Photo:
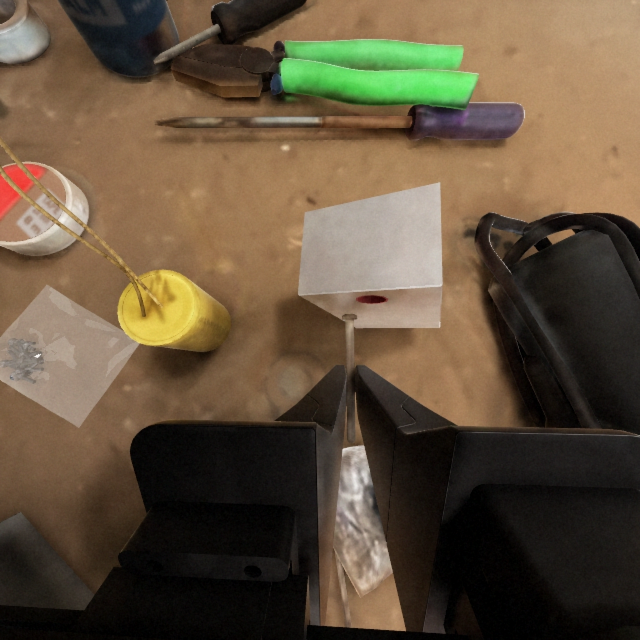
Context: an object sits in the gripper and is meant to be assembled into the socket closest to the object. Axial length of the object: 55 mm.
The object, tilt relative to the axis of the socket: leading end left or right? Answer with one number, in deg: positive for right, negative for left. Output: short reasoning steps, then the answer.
Leading end at (349, 313)
50 mm back along its center line: (351, 429)
If it were straight, that would be at (343, 437)
The difference has a component of 6.2 px right
At about 2.44 px/mm, that's 6.2 / 2.44 = 2.5 mm
Its back end leans asin(2.5 / 50) = 3° that way, so its leading end points left
Answer: -3
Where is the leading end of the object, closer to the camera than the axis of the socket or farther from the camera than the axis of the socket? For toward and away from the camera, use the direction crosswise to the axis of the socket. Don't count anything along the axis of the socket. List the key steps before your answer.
Leading end at (349, 313), socket at (371, 299)
Gap along the axis ≈ 4.7 mm
Pushed straight in, it lands at (350, 303)
Its miss has a component of 4.3 px farther from the camera
Scale that way ≈ 0.62 px/mm
Offset = 4.3 / 0.62 = 6.9 mm
Answer: Farther
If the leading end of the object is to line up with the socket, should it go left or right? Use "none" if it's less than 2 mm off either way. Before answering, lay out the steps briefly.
Leading end at (349, 313), socket at (371, 299)
Gap along the axis ≈ 4.7 mm
Pushed straight in, it lands at (350, 303)
Its miss has a component of 21.6 px left
Scale that way ≈ 2.42 px/mm
Offset = 21.6 / 2.42 = 8.9 mm
Answer: Right
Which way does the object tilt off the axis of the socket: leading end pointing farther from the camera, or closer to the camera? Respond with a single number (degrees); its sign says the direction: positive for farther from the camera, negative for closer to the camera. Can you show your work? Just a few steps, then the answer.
If it were straight, the object would be seen about 78° from end-on
It's seen about 89° from end-on
Its back end leans 89 - 78 = 11° farther from the camera, so its leading end points closer to the camera
Answer: -11
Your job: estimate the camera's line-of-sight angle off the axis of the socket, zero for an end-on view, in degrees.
75°
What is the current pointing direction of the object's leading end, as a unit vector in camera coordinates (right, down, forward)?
[-0.01, -1.00, 0.00]
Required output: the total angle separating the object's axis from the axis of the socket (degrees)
11°
